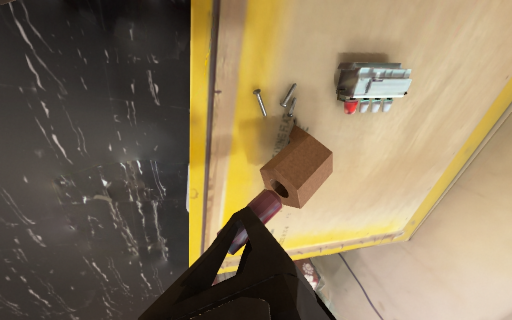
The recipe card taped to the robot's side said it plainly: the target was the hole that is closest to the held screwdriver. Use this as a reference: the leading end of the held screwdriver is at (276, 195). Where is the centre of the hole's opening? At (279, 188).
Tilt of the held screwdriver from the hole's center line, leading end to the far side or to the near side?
near side

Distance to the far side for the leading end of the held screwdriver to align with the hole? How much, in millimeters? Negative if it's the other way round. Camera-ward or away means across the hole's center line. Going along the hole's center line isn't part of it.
7
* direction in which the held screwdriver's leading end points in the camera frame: [0.74, -0.61, 0.28]
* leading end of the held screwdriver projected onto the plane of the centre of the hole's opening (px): (283, 188)
